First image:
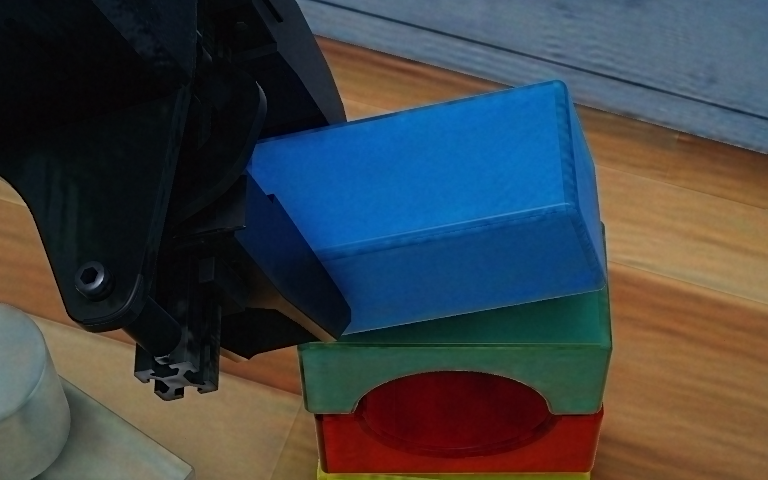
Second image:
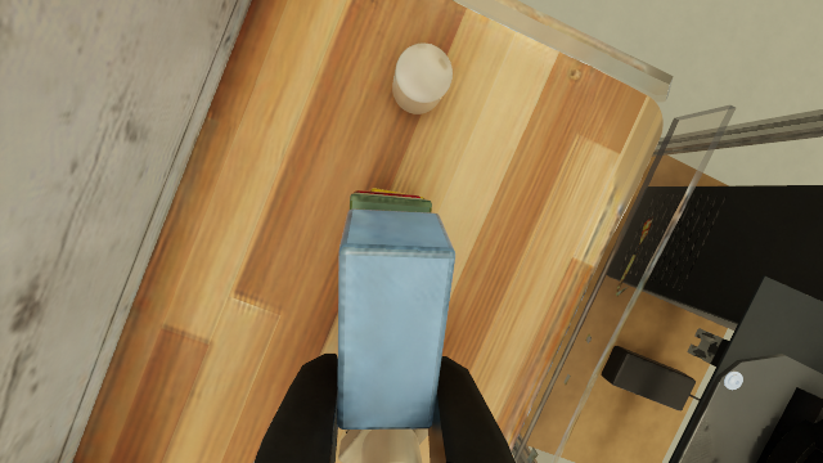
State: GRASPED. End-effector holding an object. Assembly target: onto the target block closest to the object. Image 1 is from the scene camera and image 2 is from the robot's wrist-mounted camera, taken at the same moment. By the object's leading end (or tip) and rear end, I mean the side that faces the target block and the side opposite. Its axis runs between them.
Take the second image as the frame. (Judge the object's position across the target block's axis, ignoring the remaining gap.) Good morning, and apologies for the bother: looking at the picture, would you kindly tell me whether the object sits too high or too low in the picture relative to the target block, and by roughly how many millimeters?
Too low, by 2 mm

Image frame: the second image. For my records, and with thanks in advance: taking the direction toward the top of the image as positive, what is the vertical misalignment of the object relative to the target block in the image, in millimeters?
-2 mm

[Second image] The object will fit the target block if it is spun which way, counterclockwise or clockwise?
clockwise

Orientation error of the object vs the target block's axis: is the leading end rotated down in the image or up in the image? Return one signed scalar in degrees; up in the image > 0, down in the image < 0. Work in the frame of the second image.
16

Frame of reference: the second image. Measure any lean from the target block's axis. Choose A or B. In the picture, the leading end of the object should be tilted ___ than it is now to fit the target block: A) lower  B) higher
A

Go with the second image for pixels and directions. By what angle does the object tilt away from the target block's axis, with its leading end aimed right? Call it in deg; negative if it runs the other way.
1

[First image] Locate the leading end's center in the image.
(445, 254)

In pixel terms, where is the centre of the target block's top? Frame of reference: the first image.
(454, 280)

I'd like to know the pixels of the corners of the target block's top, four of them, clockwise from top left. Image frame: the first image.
(302, 215), (604, 216), (613, 348), (297, 347)

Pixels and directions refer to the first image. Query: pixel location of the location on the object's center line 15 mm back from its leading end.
(423, 213)

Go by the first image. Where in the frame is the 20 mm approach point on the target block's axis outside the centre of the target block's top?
(456, 224)

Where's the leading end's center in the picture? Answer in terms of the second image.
(388, 293)

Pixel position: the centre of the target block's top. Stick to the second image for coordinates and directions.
(385, 280)

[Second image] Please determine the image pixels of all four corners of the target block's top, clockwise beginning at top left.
(349, 194), (433, 201), (419, 360), (338, 357)

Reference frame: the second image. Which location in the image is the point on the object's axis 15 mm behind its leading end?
(389, 319)

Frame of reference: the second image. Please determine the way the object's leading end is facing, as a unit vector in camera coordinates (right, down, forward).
[-0.08, -0.39, 0.92]

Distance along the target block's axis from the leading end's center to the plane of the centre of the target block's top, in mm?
11 mm

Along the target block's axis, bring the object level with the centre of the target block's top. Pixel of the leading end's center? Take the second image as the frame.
(387, 285)

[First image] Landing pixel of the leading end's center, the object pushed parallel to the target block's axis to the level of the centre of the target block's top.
(444, 284)

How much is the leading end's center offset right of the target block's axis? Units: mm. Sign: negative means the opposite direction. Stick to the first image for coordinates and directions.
-2

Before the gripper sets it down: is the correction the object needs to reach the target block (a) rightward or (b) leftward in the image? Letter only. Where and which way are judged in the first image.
a

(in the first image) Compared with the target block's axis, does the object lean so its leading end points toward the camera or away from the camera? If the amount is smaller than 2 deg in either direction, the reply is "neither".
neither
